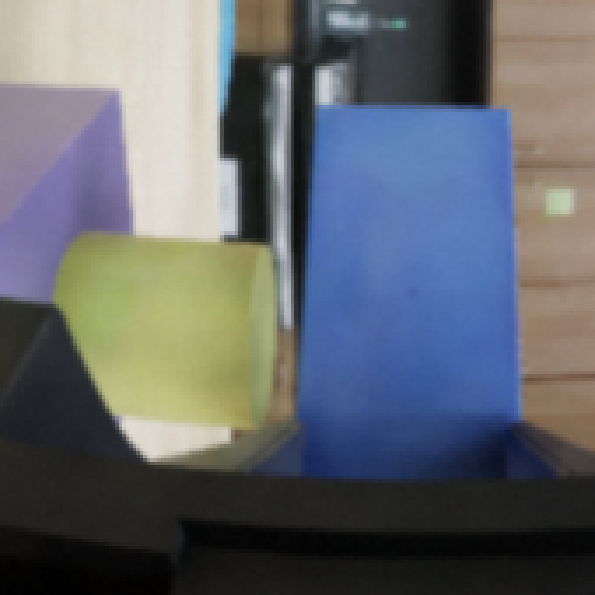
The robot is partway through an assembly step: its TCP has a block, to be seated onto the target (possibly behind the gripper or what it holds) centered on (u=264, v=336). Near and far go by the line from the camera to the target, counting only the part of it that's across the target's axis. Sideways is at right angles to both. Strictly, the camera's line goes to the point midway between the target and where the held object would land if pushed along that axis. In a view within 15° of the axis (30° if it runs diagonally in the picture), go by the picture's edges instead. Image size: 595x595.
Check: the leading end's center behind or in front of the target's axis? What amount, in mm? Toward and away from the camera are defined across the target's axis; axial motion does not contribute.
Hard to tell from this view: somewhere between 1 mm in front and 19 mm behind. I'd look again from closer, or from another side.
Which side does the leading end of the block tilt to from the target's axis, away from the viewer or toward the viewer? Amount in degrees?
away, 0.1°
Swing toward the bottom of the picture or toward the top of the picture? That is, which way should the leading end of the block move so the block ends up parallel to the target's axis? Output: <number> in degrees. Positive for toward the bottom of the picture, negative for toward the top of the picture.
0.5
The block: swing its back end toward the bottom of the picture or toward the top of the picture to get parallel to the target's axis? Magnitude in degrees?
up, 0.5°
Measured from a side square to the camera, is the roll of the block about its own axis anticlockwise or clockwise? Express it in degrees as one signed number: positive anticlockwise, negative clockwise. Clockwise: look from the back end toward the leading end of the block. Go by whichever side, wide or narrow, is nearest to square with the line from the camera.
-10.4
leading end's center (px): (319, 338)
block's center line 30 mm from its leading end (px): (465, 341)
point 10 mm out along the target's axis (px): (315, 339)
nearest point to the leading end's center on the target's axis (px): (315, 339)
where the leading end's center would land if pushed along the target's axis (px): (270, 336)
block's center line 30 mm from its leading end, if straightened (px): (465, 340)
